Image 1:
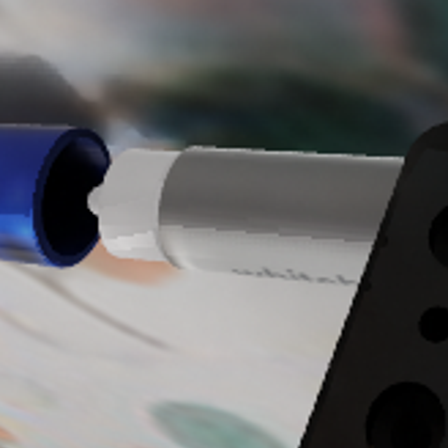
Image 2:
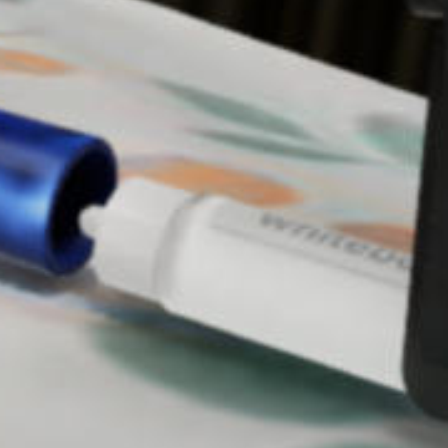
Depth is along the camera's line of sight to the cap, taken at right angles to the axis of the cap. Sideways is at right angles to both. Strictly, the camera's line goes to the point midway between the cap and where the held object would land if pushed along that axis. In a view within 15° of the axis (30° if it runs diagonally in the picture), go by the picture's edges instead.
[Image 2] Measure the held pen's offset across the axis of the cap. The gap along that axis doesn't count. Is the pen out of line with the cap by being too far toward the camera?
Yes

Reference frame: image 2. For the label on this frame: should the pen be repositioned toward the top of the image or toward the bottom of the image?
Top

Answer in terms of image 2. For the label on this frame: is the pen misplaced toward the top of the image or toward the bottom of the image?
Bottom

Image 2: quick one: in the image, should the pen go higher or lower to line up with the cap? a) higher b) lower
a
